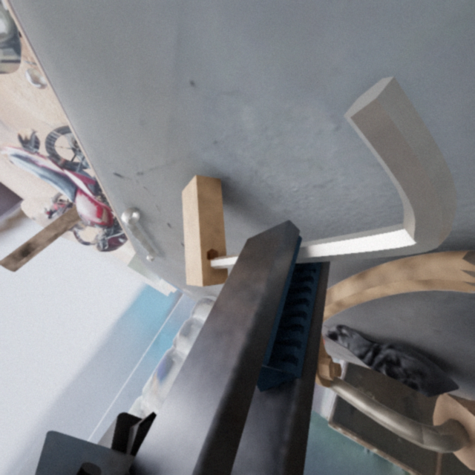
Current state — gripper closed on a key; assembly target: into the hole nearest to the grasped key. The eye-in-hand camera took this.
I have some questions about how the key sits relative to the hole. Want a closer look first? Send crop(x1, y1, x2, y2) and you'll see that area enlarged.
crop(180, 200, 280, 300)
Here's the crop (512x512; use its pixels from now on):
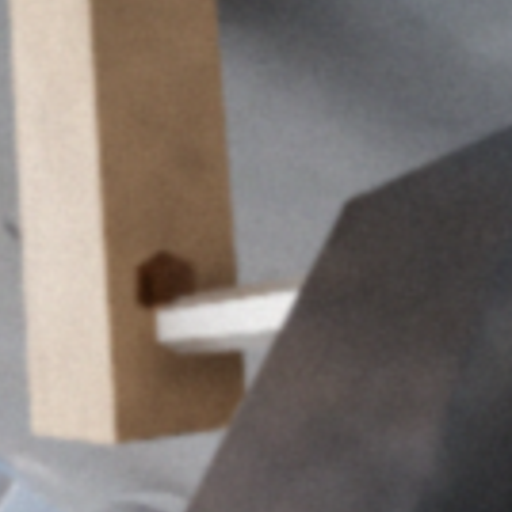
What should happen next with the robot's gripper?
Move the key 5.6 mm up in the image. Then guide it straight in.
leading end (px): (179, 325)
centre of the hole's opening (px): (165, 284)
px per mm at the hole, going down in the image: 7.6
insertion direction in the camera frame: [-0.51, 0.15, 0.85]
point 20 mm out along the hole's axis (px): (236, 270)
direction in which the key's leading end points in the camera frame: [-0.50, 0.17, 0.85]
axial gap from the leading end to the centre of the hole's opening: 3.3 mm
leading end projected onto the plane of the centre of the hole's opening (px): (169, 326)
